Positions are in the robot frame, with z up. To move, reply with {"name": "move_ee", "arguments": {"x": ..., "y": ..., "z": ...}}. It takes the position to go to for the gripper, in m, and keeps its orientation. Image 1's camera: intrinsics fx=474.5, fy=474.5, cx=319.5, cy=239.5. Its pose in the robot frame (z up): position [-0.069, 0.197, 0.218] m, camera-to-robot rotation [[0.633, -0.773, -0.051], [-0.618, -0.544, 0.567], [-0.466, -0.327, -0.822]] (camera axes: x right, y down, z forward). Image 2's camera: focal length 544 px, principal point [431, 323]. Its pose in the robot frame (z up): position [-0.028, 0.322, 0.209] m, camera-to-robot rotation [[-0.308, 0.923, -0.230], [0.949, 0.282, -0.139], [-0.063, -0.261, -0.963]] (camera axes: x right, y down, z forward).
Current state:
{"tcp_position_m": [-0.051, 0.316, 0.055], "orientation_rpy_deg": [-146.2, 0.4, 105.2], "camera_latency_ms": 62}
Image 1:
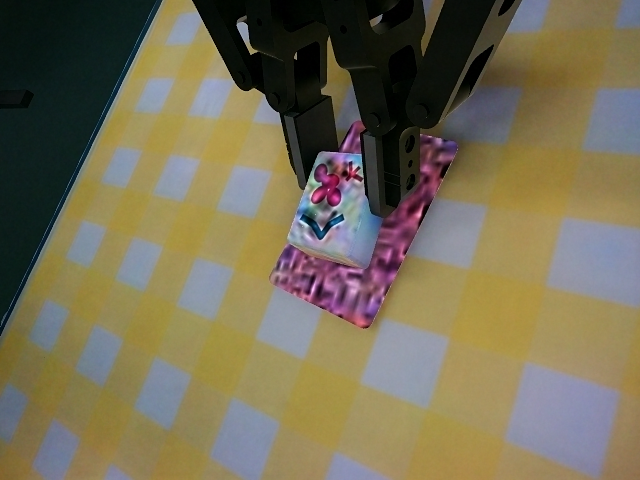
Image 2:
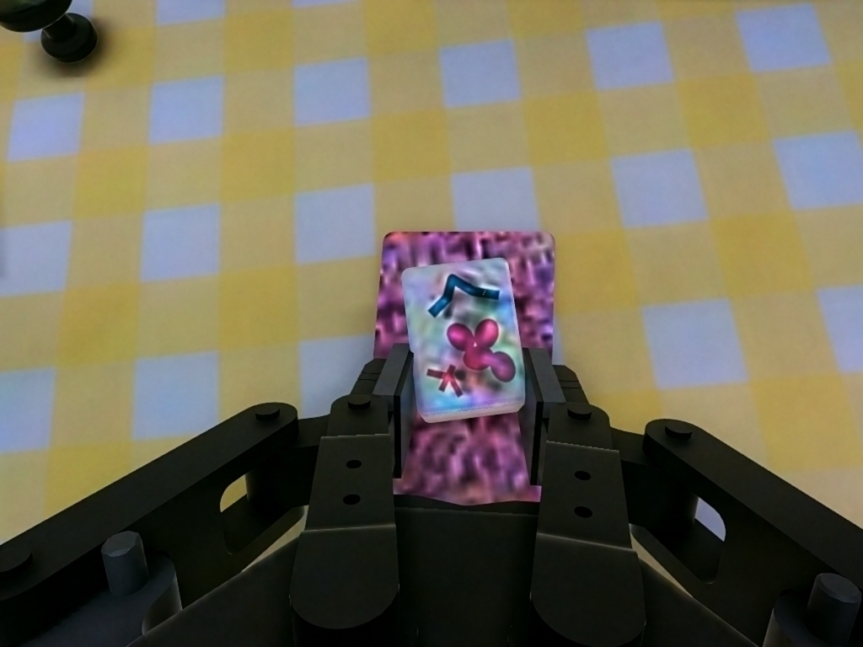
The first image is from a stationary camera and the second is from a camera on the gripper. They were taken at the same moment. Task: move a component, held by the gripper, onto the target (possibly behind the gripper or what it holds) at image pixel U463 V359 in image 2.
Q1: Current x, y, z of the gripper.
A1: [-0.051, 0.316, 0.055]
